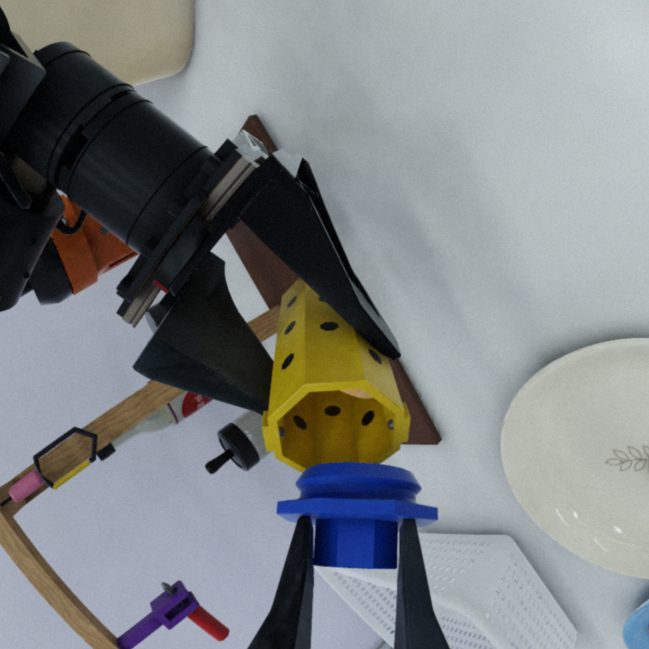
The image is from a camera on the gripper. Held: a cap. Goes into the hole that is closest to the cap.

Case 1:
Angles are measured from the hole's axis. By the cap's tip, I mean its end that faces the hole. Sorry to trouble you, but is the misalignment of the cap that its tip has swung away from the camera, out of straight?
No
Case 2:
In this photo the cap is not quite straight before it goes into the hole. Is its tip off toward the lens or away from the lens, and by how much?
Toward the lens, 28°
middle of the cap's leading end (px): (358, 475)
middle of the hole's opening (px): (337, 436)
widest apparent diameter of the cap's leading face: 115 px
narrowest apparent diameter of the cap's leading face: 25 px
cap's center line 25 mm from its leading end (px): (355, 554)
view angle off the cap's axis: 78 degrees
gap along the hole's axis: 0.0187 m
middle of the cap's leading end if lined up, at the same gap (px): (341, 477)
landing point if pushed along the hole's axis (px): (352, 434)
